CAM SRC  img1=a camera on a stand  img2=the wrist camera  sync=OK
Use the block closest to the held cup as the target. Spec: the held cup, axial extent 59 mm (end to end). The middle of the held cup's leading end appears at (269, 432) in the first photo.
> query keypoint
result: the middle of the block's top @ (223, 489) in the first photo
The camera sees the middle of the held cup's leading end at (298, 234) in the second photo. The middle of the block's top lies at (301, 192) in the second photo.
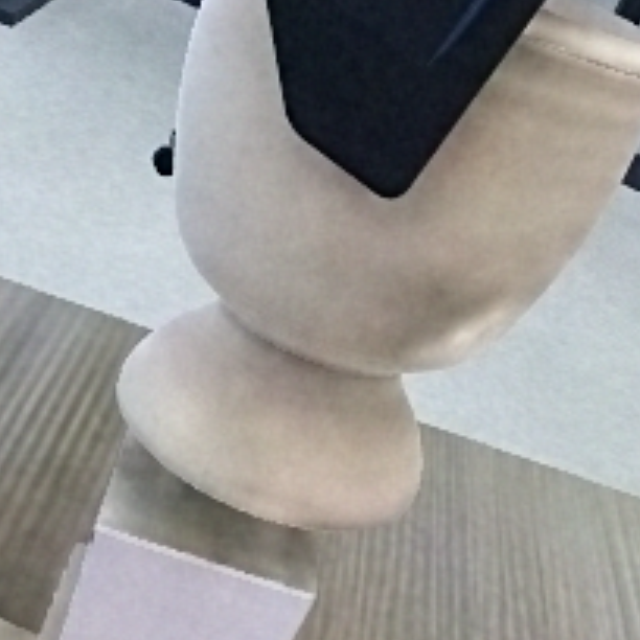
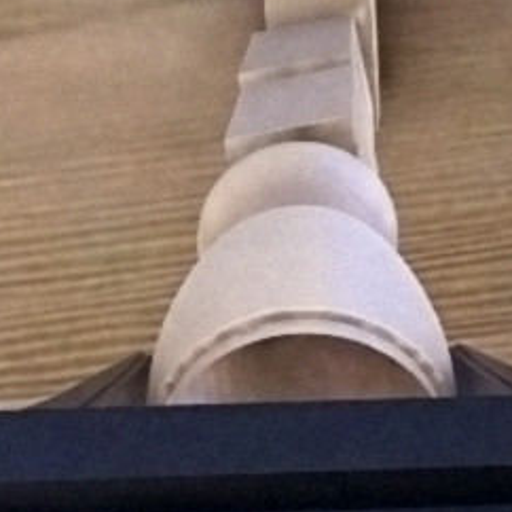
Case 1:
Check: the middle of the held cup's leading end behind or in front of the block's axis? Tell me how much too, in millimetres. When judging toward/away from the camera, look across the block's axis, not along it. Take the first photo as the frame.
0 mm
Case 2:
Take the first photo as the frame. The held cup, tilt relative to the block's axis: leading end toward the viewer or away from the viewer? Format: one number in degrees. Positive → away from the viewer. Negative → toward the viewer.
-5
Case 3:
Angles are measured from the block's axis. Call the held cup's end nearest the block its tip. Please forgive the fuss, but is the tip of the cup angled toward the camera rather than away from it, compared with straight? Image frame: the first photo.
Yes
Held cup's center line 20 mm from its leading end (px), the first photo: (325, 296)
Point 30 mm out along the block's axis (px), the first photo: (300, 304)
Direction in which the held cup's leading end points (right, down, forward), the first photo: [-0.34, 0.79, 0.52]
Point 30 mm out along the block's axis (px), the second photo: (290, 279)
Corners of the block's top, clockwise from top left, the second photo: (220, 142), (351, 116), (381, 242), (252, 266)
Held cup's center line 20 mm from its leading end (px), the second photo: (299, 295)
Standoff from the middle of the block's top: 12 mm
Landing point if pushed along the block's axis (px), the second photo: (301, 203)
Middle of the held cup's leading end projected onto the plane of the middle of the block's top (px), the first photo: (240, 498)
